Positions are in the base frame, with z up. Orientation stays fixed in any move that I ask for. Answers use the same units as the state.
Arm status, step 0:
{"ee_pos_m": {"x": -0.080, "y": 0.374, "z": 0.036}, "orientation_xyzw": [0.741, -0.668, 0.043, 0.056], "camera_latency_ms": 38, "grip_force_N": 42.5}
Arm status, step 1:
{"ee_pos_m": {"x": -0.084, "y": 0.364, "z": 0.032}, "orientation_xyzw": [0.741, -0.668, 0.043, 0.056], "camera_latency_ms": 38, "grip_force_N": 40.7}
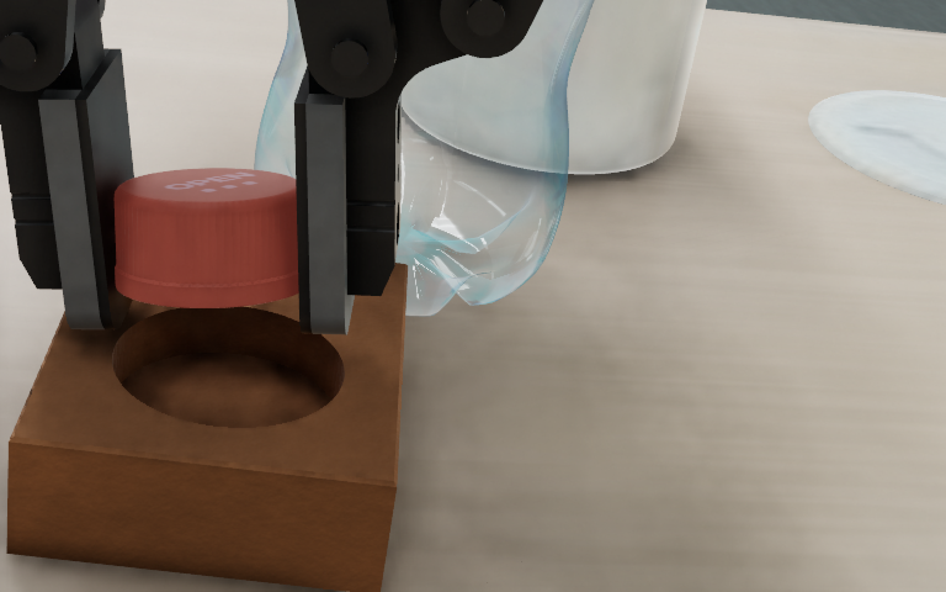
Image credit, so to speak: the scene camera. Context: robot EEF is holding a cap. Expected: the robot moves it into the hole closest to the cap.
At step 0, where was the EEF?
{"x": -0.080, "y": 0.374, "z": 0.036}
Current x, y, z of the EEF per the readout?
{"x": -0.084, "y": 0.364, "z": 0.032}
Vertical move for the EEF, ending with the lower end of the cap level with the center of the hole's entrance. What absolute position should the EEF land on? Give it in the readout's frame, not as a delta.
{"x": -0.084, "y": 0.364, "z": 0.021}
